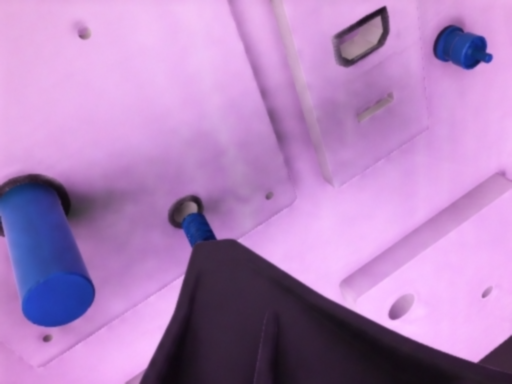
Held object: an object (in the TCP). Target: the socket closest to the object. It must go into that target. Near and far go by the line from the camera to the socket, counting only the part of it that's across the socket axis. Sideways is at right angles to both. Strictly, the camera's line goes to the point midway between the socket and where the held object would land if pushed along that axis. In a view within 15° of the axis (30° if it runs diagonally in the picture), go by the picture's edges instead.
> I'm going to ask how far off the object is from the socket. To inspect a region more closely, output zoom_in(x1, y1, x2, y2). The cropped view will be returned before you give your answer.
zoom_in(150, 160, 250, 260)
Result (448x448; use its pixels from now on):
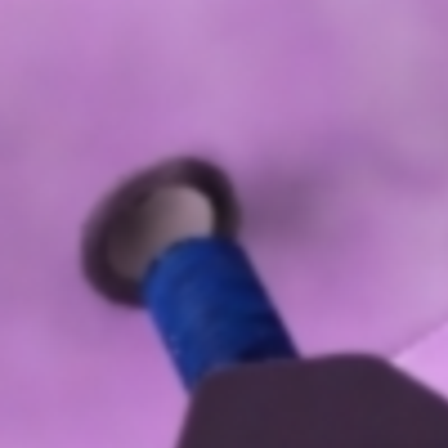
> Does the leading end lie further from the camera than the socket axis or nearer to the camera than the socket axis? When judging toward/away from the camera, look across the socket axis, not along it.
nearer
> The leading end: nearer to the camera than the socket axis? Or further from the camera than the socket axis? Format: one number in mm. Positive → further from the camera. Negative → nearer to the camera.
-2.2
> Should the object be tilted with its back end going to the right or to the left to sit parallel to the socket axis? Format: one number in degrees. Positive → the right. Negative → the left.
6
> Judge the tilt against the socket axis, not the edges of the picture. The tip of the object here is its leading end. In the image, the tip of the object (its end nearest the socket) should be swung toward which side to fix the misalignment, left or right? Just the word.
left
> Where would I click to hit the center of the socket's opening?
(162,236)
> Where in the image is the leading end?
(195,277)
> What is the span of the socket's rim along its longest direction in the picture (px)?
118
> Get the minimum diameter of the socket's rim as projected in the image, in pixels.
89
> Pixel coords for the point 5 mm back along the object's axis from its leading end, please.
(215,318)
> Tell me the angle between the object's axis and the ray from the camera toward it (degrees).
40
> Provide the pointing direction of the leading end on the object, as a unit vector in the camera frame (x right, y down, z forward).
[-0.38, -0.53, 0.75]
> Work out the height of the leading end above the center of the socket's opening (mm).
8.5
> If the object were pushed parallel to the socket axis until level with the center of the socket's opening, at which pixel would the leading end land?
(151,217)
